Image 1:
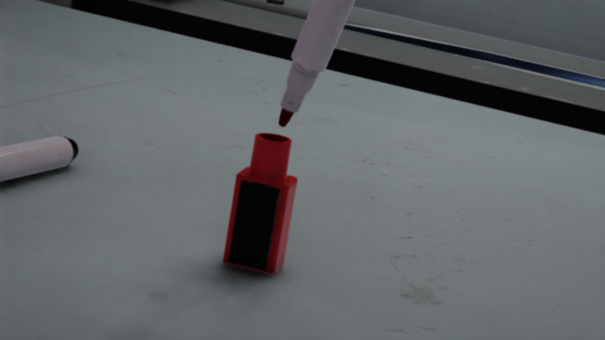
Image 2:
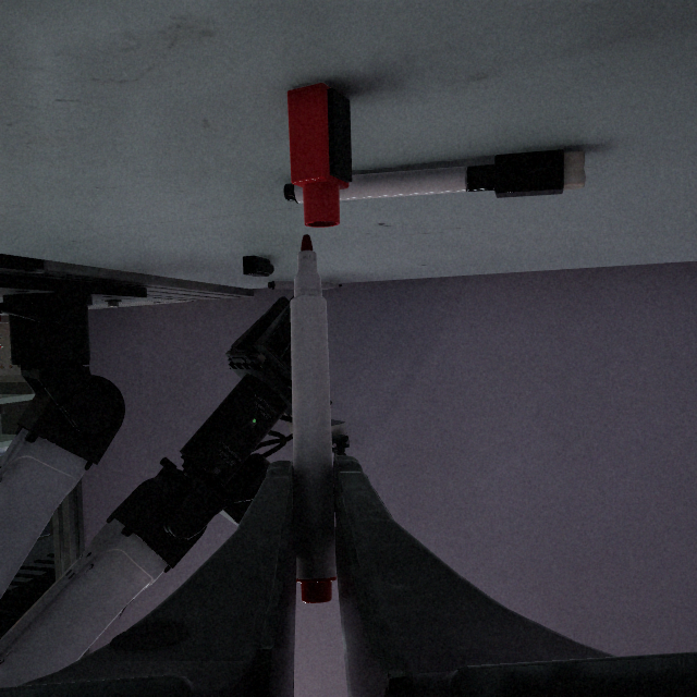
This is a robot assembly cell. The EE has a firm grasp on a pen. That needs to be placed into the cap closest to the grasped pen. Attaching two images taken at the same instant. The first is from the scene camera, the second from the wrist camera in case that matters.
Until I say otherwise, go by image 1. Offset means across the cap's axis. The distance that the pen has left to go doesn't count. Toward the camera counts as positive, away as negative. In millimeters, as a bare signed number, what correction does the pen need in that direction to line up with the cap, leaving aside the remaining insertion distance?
4
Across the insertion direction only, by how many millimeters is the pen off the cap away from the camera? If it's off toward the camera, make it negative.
+4 mm
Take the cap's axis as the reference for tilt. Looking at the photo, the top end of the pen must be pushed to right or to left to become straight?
left
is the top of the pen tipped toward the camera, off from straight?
yes
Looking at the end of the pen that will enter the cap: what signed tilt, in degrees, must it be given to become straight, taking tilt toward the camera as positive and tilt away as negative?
11°
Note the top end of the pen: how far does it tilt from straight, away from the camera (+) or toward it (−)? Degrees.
-11°
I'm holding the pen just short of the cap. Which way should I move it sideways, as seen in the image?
Left.
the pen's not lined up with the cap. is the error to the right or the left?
to the right
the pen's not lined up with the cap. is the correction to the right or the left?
to the left
